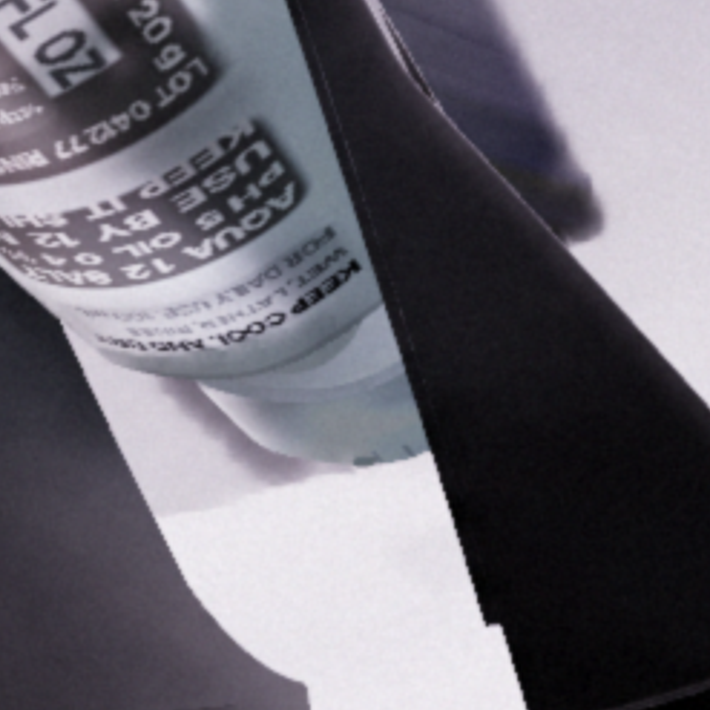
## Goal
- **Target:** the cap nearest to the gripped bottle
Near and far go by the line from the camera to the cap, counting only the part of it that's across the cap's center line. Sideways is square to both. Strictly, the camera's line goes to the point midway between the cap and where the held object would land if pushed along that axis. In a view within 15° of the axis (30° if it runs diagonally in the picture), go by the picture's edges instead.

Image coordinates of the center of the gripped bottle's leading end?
[300, 307]
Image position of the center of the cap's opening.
[338, 293]
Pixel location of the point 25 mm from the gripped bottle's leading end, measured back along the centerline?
[209, 202]
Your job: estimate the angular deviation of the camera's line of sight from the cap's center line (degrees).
37°
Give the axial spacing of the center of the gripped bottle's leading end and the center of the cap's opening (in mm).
4.9 mm
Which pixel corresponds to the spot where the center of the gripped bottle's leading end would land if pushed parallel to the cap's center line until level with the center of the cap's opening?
[315, 325]
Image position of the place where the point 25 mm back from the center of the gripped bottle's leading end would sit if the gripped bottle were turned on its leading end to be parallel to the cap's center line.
[213, 197]
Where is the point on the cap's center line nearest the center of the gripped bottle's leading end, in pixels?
[324, 274]
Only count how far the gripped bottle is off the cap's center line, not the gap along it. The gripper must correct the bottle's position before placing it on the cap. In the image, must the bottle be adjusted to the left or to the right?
To the right
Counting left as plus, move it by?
-4.8 mm
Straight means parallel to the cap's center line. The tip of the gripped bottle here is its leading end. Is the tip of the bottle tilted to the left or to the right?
The tip is tilted to the right.
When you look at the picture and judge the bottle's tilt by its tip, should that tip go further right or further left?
The tip should go further left.
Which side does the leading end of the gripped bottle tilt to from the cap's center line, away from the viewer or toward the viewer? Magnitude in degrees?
away, 1°
